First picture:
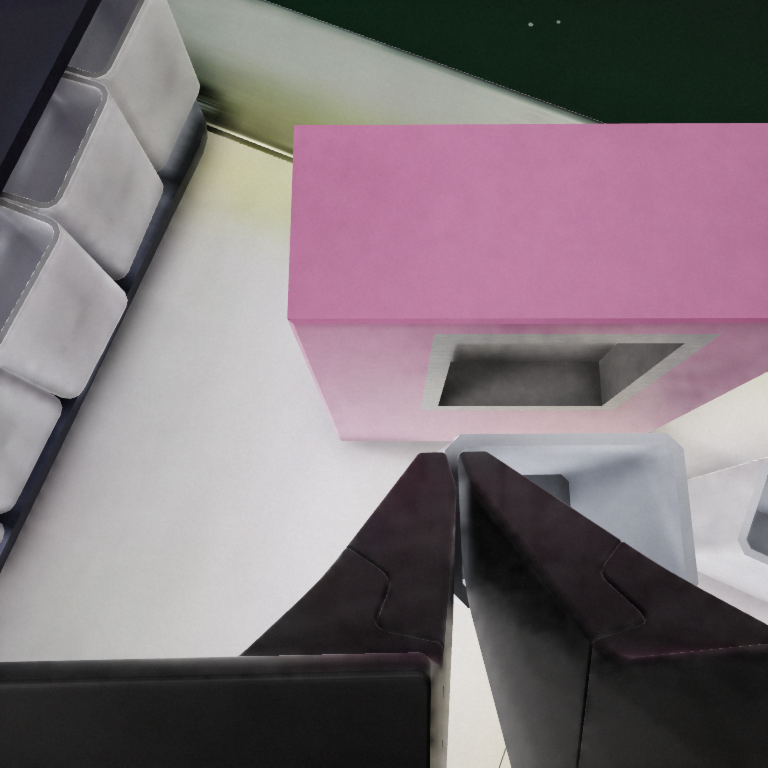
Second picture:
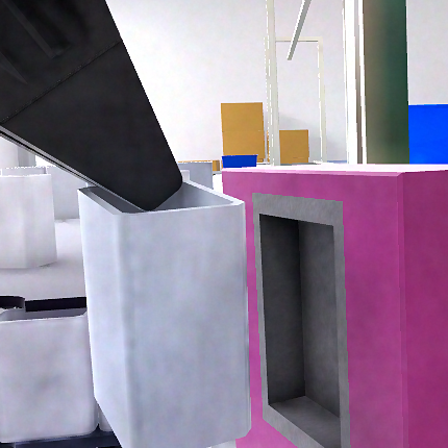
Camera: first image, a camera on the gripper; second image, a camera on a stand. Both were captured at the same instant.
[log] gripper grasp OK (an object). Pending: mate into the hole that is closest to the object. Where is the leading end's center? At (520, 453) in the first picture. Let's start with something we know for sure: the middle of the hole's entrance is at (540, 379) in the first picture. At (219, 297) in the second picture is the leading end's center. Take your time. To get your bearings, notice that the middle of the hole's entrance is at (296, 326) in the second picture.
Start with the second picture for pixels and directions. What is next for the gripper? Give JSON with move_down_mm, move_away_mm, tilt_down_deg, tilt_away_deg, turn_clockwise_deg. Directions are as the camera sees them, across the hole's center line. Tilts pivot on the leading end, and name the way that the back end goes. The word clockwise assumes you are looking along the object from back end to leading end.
{"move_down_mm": 9.0, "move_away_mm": -3.8, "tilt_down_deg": -2, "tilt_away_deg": 1, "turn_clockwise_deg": -6}
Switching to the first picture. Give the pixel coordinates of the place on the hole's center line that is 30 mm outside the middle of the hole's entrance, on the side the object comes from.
(548, 536)
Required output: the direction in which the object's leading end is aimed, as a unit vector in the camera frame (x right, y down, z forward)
[-0.02, -0.98, 0.22]
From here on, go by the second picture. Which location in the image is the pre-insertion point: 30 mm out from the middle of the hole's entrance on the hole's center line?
(162, 350)
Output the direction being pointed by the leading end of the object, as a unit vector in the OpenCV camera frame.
[0.84, -0.11, 0.53]
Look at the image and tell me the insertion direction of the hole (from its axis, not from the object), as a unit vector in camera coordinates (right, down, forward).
[0.85, -0.08, 0.51]
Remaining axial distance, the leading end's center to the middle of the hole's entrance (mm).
15.6 mm
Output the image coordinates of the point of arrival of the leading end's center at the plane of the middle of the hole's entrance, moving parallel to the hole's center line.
(284, 288)
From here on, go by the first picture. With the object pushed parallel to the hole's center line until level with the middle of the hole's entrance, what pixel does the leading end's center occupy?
(517, 369)
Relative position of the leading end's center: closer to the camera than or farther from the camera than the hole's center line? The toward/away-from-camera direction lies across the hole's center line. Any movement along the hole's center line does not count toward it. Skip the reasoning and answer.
Closer
